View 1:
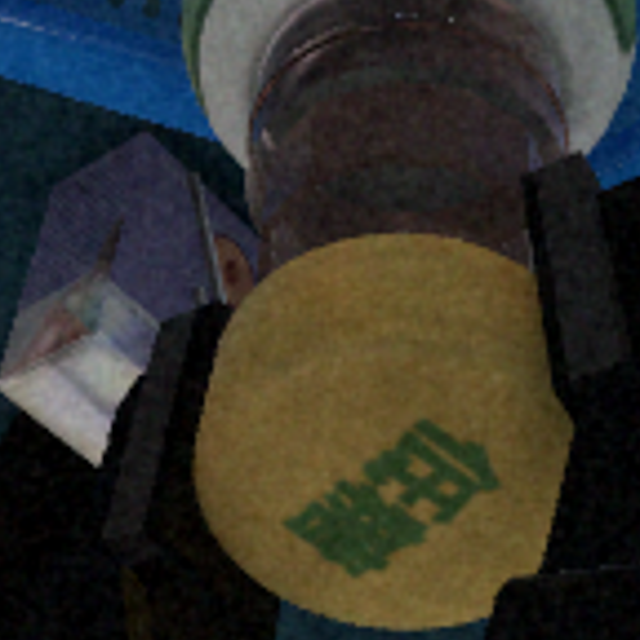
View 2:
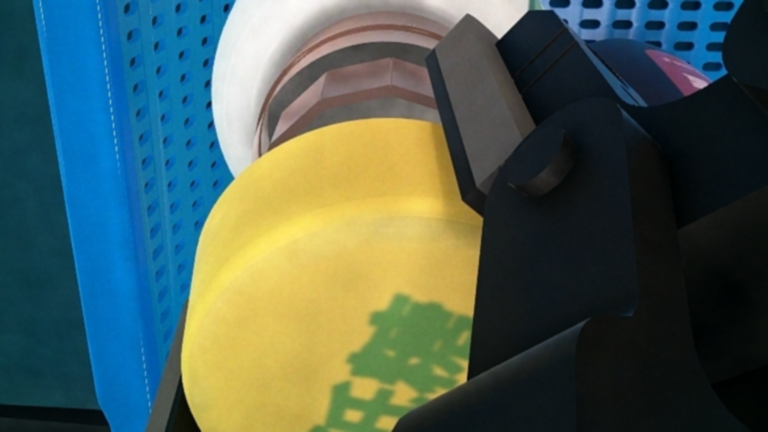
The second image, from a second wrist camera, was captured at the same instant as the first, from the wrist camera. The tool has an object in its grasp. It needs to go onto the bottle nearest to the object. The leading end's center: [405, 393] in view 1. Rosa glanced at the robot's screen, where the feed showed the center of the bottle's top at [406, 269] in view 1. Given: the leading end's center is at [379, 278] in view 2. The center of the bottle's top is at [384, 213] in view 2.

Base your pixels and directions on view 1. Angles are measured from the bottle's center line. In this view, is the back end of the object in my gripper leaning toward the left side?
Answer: Yes

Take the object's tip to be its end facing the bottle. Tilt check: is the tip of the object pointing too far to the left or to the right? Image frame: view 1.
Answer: right

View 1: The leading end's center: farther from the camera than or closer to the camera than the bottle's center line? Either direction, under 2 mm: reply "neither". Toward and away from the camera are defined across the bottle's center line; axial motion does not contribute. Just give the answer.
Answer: neither

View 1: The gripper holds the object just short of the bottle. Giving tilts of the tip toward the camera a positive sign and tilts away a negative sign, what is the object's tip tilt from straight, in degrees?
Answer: -10°

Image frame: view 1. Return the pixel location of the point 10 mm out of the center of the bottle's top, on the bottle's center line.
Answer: [405, 332]

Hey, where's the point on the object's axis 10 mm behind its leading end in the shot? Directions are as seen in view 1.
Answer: [401, 454]

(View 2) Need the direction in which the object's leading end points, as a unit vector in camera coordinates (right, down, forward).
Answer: [-0.08, -0.56, 0.83]

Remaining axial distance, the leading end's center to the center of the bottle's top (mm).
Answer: 18.4 mm

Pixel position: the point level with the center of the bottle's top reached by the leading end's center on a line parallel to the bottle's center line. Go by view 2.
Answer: [381, 210]

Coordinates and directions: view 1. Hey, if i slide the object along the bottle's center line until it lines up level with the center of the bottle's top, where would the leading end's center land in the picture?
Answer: [407, 273]

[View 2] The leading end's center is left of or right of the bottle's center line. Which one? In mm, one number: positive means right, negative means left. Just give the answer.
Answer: -0.4
